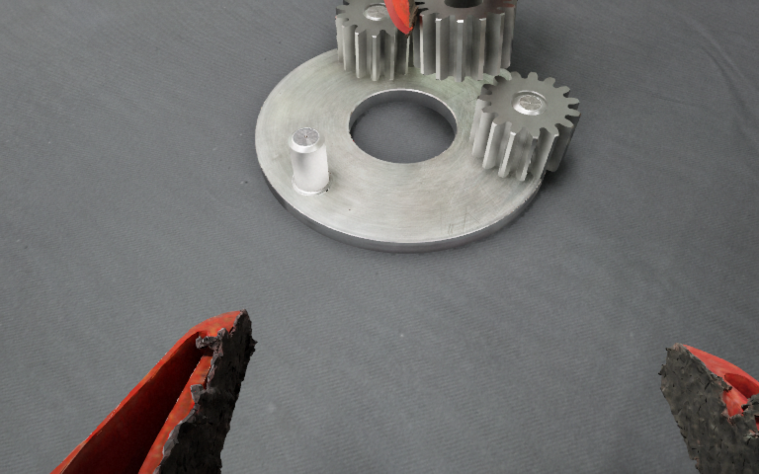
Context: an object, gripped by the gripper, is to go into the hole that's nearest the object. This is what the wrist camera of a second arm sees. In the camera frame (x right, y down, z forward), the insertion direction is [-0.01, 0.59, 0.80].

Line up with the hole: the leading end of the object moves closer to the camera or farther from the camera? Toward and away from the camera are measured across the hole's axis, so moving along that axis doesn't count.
Closer
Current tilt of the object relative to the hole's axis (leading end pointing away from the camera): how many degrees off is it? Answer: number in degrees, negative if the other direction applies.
-11
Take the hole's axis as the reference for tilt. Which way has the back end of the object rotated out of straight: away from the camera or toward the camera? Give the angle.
Away from the camera, 11°
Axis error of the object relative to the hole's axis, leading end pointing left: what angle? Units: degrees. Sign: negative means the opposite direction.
-6
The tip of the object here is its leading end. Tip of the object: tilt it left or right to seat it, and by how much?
Left by 6°
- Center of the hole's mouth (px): (402, 123)
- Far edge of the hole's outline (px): (407, 89)
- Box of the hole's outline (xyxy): [349, 89, 456, 162]
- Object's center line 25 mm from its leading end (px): (463, 1)
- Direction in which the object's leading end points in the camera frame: [0.07, 0.74, 0.67]
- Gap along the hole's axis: 27.2 mm
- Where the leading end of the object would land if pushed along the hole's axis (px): (454, 109)
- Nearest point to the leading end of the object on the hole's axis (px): (405, 75)
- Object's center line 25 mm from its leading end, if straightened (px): (469, 7)
